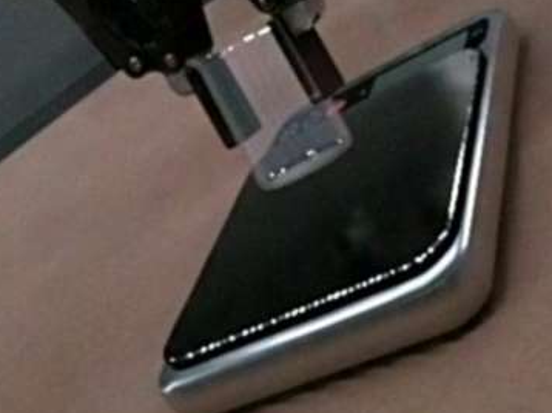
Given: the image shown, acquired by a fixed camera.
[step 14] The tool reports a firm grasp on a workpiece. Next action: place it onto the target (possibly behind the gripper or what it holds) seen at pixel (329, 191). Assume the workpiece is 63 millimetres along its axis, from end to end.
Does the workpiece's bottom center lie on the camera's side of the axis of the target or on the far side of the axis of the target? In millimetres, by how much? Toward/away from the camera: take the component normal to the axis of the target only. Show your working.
Bottom at [308, 167], target at [329, 191]
Gap along the axis ≈ 14.0 mm
Pushed straight on, it lands at [328, 192]
Its miss has a component of 0.9 px away from the camera
Scale that way ≈ 0.94 px/mm
Offset = 0.9 / 0.94 = 1.0 mm
Answer: Far side, 1.0 mm

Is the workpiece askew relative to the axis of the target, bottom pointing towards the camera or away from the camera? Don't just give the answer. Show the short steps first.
If it were straight, the workpiece would be seen about 69° from end-on
It's seen about 83° from end-on
Its top leans 83 - 69 = 14° away from the camera, so its bottom points towards the camera
Answer: Towards

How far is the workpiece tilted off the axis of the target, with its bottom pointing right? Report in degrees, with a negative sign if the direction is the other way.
-12
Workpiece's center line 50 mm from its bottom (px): [253, 61]
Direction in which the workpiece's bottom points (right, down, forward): [0.46, 0.89, -0.02]
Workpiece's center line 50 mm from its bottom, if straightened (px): [235, 78]
